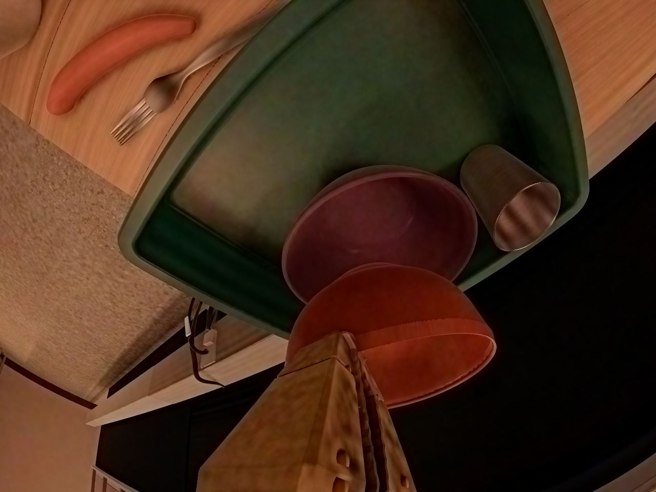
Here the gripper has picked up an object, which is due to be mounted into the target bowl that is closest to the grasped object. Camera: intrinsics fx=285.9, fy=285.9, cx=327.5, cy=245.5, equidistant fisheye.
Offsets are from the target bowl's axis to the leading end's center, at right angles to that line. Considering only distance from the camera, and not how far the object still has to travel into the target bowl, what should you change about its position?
Move it closer to the camera
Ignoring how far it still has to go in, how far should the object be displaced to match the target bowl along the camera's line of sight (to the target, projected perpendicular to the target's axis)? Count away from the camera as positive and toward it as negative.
-17.8 mm
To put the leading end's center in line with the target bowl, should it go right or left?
Right
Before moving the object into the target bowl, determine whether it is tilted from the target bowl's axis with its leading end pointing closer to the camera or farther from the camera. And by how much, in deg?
Closer, 1 deg
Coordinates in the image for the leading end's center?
(371, 288)
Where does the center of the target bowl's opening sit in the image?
(385, 263)
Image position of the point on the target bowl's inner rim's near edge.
(364, 181)
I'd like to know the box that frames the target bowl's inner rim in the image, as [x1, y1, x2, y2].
[286, 177, 474, 317]
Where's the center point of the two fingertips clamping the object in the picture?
(335, 336)
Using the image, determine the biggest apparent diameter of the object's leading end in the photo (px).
81 px
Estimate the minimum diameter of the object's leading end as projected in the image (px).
48 px
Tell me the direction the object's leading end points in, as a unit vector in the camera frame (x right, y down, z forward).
[-0.10, -0.69, 0.72]
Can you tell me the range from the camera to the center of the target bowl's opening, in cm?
22.1 cm
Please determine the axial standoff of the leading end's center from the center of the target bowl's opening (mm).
6.7 mm
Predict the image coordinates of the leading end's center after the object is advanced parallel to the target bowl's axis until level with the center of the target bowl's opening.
(369, 282)
